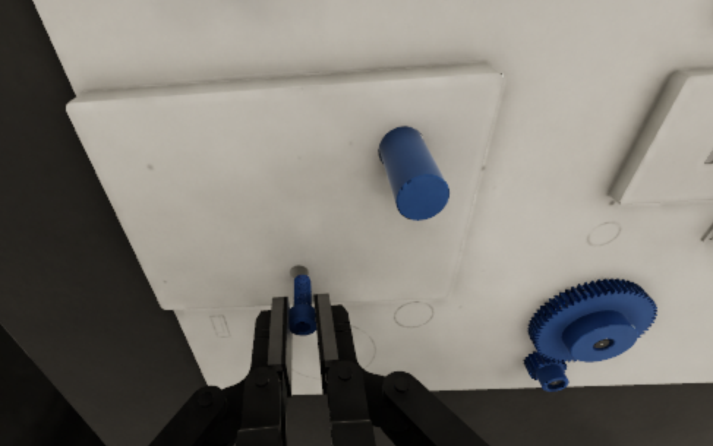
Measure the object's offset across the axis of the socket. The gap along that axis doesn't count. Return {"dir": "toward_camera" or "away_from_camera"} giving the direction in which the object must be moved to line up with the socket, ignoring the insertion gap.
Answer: {"dir": "toward_camera"}
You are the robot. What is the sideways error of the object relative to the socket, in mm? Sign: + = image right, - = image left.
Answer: +1.8 mm
